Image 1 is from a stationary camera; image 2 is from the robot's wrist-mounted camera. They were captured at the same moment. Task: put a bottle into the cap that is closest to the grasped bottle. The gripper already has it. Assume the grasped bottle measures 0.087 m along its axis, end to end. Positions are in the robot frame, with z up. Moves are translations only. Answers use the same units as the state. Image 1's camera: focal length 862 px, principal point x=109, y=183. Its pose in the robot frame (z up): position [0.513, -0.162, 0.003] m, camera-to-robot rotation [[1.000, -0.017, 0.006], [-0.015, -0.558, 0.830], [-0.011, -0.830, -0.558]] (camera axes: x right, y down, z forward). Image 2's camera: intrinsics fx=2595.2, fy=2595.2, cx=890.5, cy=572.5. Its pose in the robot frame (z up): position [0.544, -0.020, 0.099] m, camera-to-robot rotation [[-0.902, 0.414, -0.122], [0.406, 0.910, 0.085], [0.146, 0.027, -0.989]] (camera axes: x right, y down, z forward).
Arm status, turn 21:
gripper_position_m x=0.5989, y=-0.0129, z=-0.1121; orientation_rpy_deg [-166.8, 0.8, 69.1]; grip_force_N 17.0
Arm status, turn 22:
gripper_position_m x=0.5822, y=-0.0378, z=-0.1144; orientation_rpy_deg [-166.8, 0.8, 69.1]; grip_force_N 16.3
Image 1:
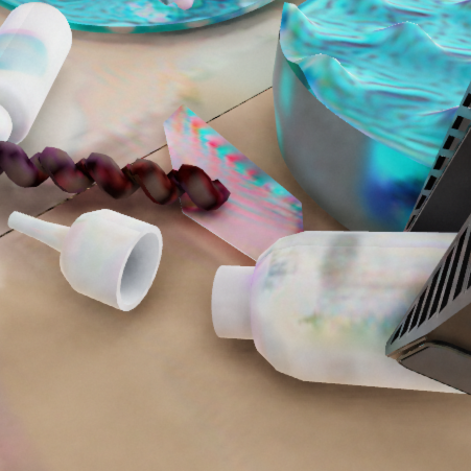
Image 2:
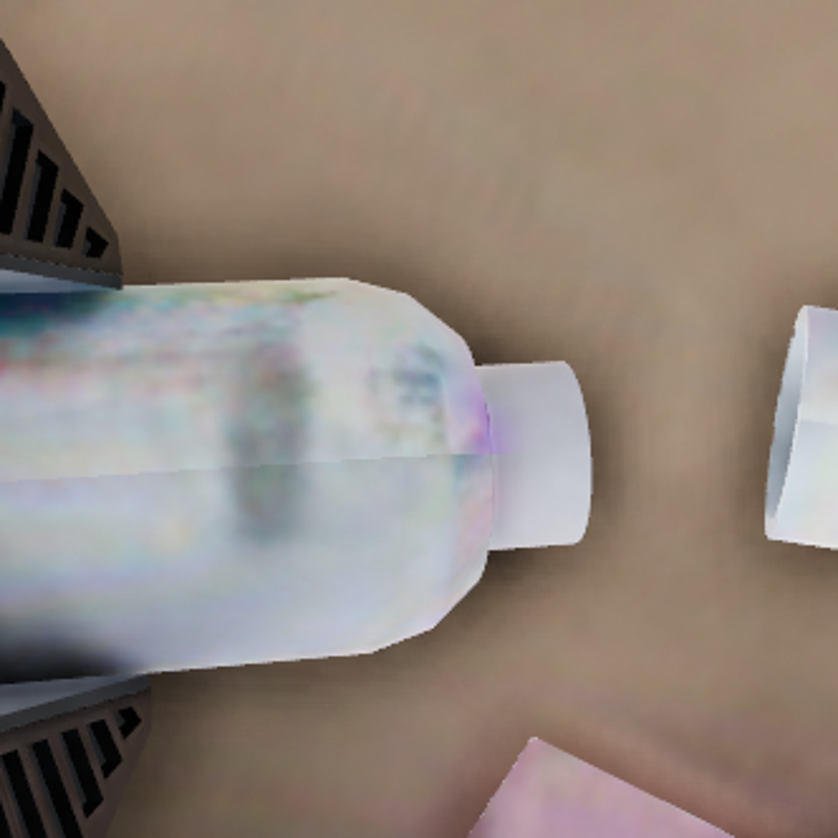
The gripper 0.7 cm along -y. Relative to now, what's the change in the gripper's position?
x=0.0000, y=-0.0070, z=0.0000
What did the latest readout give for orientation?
[-166.8, 0.8, 69.1]
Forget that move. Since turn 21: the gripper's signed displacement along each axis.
x=-0.0167, y=-0.0249, z=-0.0023
